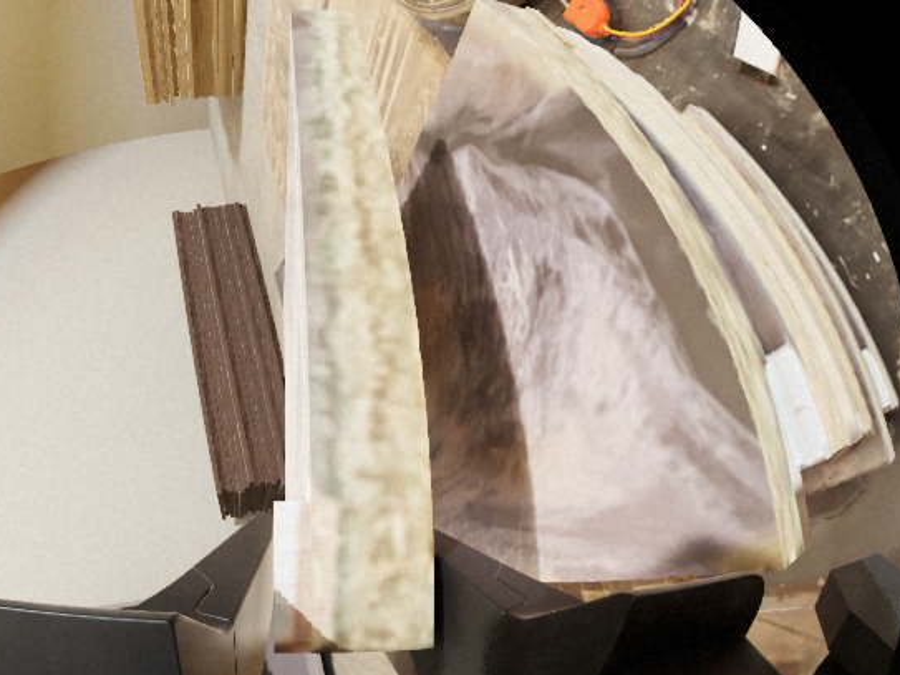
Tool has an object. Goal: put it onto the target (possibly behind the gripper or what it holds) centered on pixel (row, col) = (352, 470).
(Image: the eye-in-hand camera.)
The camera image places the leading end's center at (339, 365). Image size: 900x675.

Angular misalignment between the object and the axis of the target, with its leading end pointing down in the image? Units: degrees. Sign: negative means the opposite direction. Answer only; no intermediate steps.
8.7
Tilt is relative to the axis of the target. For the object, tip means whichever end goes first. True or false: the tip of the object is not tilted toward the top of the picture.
True
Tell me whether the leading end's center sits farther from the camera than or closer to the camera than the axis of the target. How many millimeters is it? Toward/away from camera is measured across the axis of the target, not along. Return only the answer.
22.3 mm farther
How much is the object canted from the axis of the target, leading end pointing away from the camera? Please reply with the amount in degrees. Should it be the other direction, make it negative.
-8.9
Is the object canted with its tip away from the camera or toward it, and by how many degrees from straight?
Tip toward the camera, 8.9°
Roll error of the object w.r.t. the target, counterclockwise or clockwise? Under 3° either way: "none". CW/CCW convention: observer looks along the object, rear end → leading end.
none
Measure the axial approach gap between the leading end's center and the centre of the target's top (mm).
49.7
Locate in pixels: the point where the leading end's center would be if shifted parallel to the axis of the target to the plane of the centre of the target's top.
(444, 352)
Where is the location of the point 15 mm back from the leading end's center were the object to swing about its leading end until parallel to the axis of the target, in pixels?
(304, 370)
